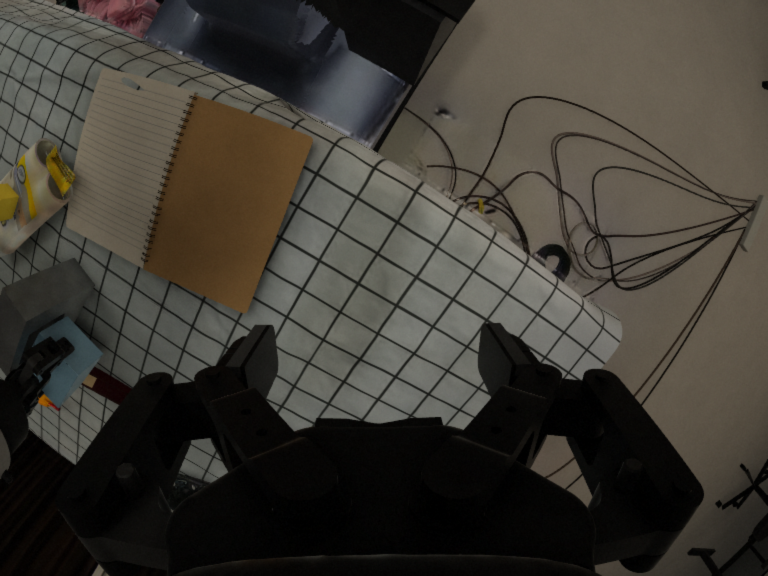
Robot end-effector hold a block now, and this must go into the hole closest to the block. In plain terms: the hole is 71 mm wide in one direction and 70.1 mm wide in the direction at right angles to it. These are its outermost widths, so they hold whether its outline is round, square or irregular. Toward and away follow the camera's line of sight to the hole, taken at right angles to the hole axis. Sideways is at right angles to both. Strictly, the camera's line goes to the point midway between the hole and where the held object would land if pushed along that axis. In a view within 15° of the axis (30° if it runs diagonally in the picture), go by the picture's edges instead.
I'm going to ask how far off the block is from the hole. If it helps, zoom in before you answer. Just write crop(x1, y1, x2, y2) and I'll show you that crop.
crop(0, 280, 120, 400)
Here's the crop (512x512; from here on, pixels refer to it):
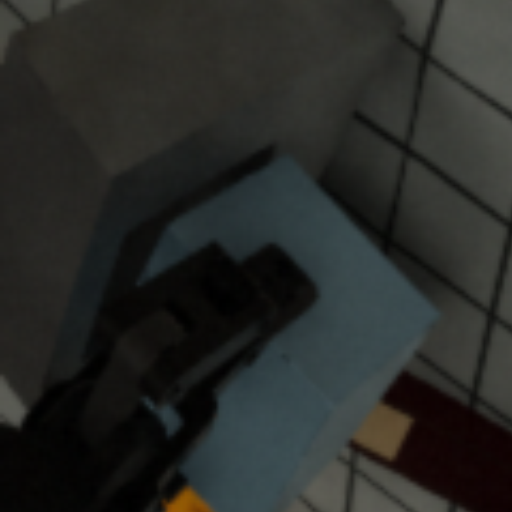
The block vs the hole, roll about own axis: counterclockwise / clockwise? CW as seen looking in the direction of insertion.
Clockwise
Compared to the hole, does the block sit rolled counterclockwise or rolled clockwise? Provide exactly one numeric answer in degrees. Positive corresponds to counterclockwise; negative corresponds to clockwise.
-11
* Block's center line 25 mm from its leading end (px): (240, 320)
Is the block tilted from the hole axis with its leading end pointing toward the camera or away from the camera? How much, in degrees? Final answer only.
3° toward
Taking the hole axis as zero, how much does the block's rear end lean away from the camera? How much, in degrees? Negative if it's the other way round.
3
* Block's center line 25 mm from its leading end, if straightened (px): (236, 323)
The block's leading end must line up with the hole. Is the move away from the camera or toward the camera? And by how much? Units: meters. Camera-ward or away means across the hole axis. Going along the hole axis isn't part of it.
Can't tell exactly from this view: somewhere between 0.0120 m toward and 0.0070 m away. I'd look again from closer, or from another side.
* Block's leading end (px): (186, 260)
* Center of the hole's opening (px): (177, 250)
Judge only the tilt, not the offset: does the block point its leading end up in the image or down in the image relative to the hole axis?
Down
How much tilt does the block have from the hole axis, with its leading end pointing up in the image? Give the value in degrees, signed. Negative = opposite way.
-3
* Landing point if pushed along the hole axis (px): (178, 250)
